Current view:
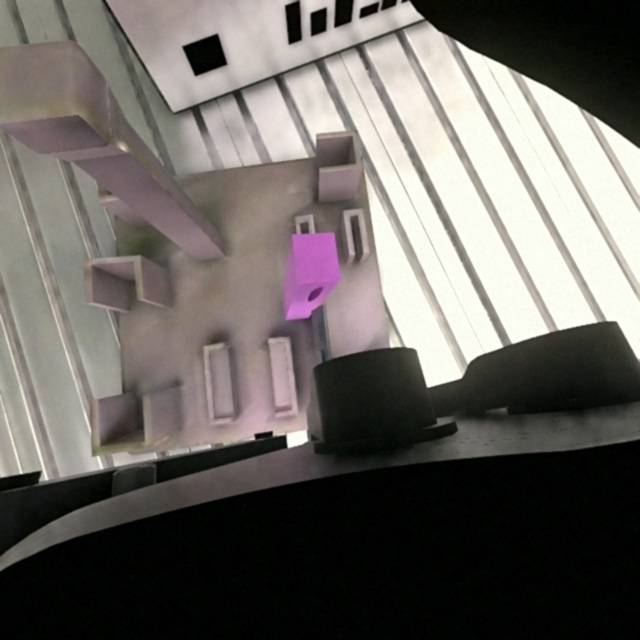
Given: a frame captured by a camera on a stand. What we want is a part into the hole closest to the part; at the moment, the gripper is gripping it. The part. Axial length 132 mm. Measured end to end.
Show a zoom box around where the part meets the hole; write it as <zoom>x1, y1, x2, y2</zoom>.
<zoom>240, 270, 370, 400</zoom>
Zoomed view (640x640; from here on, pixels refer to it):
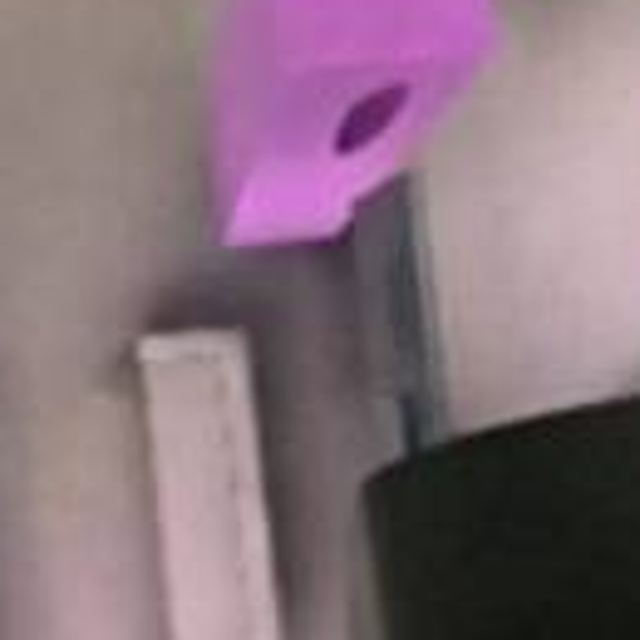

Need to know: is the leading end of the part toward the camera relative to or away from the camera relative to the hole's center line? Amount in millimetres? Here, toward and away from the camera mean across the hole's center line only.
Unclear from this view: probably between 8 mm toward and 2 mm away. I'd look again from closer, or from another side.
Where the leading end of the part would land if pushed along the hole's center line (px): (372, 108)

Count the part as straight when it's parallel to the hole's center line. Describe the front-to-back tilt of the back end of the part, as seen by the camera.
Leaning away from the camera

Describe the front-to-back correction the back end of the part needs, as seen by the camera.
Leaning toward the camera
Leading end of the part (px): (382, 185)
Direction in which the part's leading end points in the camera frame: [-0.10, -0.99, 0.04]
